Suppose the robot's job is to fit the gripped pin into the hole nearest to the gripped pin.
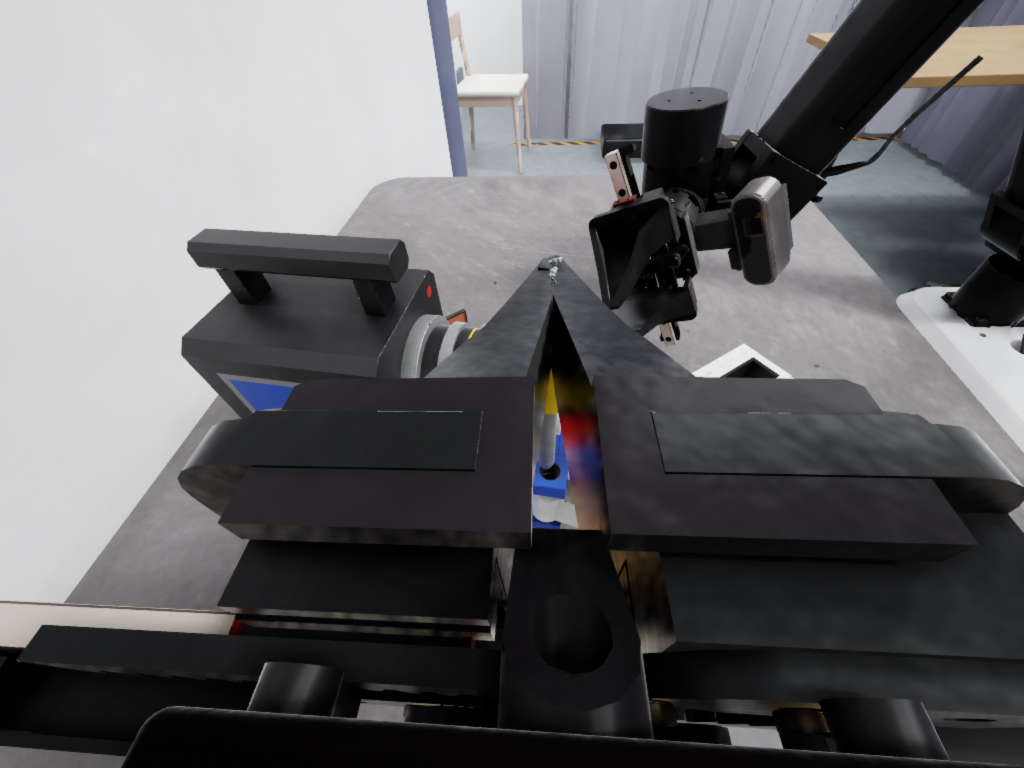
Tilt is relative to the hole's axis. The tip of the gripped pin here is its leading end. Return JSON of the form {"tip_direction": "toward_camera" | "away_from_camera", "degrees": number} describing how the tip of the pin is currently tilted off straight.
{"tip_direction": "away_from_camera", "degrees": 3}
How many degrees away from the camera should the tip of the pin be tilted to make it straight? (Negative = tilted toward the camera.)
-3°
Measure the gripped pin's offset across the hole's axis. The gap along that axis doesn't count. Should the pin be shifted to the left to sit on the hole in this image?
No
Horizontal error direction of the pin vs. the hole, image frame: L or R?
L
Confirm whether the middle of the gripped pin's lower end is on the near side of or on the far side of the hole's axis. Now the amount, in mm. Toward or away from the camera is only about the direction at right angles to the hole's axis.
0.3 mm to the near side
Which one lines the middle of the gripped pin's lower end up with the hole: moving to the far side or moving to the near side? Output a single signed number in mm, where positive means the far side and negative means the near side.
+0.3
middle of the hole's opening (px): (550, 471)
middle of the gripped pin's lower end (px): (546, 465)
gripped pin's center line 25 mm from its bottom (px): (546, 436)
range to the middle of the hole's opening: 18.1 cm
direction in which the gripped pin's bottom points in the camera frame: [0.06, 0.61, 0.79]
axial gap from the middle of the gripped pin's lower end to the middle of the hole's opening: 5.3 mm
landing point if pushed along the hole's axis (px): (545, 471)
